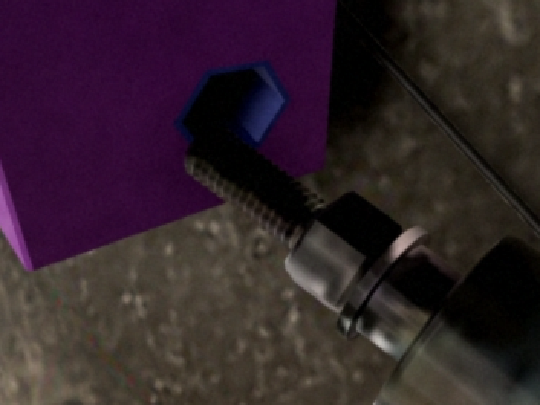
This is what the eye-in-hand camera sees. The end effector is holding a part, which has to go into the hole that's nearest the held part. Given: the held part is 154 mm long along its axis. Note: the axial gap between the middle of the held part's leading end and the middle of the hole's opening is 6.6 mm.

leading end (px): (202, 146)
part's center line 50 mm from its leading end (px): (518, 382)
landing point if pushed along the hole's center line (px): (177, 118)
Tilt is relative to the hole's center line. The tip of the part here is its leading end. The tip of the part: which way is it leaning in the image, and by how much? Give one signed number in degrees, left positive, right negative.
11.1°
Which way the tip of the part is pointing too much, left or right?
It points too much to the left.
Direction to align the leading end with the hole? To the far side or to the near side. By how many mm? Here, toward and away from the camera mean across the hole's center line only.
far side, 5 mm
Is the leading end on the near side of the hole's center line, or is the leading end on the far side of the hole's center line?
near side
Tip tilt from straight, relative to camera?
17.3° toward the camera.
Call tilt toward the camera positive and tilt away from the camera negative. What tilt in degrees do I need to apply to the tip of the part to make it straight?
-17.3°
